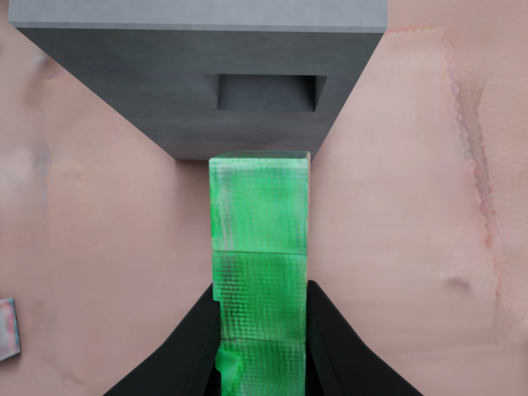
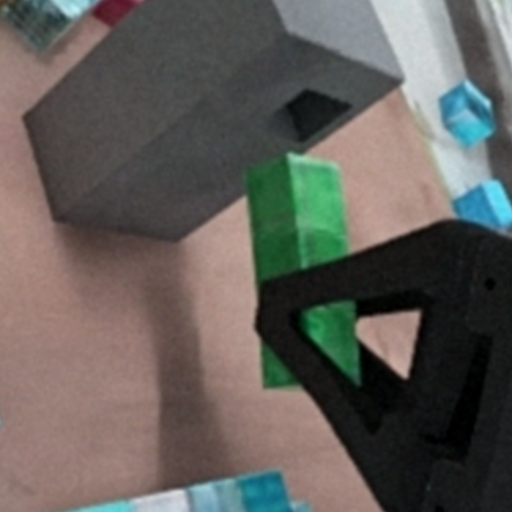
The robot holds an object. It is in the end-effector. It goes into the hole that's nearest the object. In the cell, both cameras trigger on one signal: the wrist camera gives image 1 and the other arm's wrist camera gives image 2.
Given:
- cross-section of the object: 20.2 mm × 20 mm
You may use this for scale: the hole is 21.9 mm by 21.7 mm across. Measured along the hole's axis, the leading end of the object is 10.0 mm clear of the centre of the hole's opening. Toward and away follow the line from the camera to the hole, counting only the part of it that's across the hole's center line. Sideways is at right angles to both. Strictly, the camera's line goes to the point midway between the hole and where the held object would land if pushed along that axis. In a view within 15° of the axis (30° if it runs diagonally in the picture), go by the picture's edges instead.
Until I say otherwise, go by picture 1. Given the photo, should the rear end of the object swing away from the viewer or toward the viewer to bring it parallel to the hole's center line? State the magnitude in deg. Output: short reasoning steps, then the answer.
If it were straight, the object would be seen about 79° from end-on
It's seen about 95° from end-on
Its rear end leans 95 - 79 = 16° away from the viewer, so its leading end points toward the viewer
Answer: toward, 16 degrees
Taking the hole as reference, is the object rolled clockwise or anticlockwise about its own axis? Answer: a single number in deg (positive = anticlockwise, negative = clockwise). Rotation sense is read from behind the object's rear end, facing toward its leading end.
7
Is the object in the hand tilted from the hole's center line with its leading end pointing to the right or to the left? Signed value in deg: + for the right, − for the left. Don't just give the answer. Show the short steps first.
Leading end at (263, 154)
50 mm back along its center line: (265, 357)
If it were straight, that would be at (258, 386)
The difference has a component of 6.4 px to the right
At about 4.36 px/mm, that's 6.4 / 4.36 = 1.5 mm
Its rear end leans asin(1.5 / 50) = 2° that way, so its leading end points to the left
Answer: -2
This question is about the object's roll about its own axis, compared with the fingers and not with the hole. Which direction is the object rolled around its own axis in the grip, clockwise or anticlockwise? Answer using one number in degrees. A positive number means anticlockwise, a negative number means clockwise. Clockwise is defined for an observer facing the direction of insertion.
7
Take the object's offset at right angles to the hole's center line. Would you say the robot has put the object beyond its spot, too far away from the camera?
Yes
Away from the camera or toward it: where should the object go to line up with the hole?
Toward it
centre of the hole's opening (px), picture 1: (265, 95)
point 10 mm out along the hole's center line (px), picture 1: (264, 144)
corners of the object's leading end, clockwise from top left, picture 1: (208, 158), (229, 150), (310, 150), (307, 159)
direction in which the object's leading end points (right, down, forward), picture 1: [-0.01, -0.98, -0.19]
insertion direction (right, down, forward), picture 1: [0.02, -1.00, 0.09]
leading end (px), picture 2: (290, 166)
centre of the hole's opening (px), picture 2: (304, 116)
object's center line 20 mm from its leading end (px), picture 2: (299, 238)
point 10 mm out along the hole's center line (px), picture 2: (316, 148)
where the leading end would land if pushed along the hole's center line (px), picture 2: (279, 134)
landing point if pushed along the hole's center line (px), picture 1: (264, 110)
